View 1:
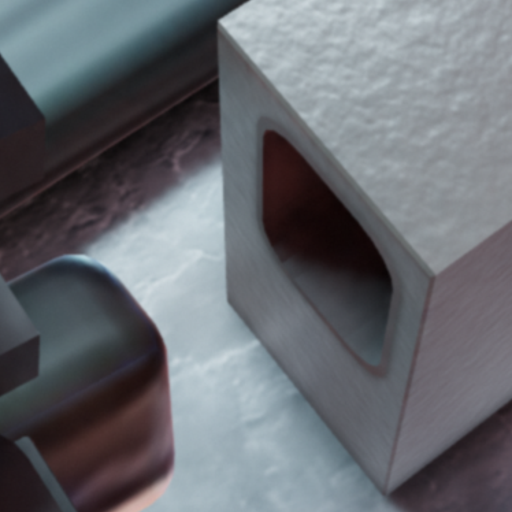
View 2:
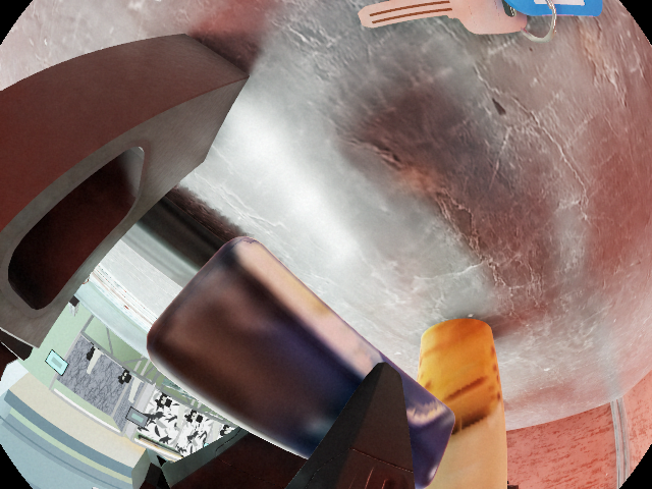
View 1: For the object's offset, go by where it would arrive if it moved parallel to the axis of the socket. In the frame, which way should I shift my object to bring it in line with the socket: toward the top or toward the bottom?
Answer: bottom
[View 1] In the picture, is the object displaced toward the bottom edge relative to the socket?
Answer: No
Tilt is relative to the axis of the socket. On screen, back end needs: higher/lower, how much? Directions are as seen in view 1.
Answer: Lower, 6°
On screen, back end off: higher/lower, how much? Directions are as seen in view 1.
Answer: Higher, 6°
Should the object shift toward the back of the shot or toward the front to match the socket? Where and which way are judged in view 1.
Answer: Toward the front
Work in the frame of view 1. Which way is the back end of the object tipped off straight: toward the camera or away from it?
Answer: The back end is tipped toward the camera.
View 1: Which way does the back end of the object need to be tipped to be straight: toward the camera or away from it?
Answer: The back end needs to be tipped away from the camera.
